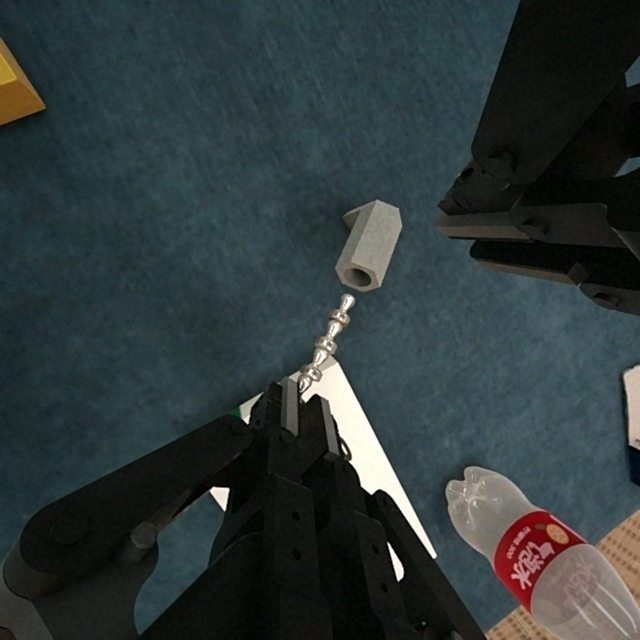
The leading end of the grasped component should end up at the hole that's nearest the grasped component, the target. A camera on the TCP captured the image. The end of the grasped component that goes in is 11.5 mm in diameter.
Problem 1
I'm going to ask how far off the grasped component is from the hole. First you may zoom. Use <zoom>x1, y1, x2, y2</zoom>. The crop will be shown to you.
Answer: <zoom>300, 220, 440, 360</zoom>
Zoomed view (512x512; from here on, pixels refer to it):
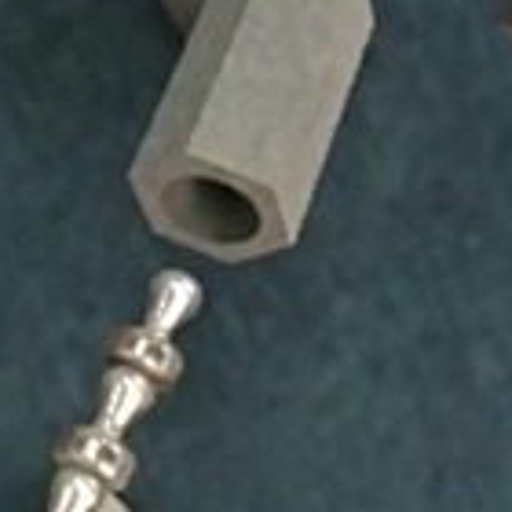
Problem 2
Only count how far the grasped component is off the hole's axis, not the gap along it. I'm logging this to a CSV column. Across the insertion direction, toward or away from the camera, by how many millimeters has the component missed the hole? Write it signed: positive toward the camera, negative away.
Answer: -5.3
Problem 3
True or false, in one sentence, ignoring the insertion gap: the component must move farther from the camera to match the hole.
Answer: False, it must not move farther from the camera.
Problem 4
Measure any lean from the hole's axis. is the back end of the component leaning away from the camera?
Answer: yes
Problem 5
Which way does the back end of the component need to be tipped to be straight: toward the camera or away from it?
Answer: The back end needs to be tipped toward the camera.
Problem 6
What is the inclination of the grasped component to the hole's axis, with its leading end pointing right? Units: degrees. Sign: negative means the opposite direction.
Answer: 4
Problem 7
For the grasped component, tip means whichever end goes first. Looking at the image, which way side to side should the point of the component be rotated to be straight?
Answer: Left
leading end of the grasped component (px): [182, 279]
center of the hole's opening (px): [210, 211]
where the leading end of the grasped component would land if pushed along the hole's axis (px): [202, 230]
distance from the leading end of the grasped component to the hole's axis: 5.3 mm
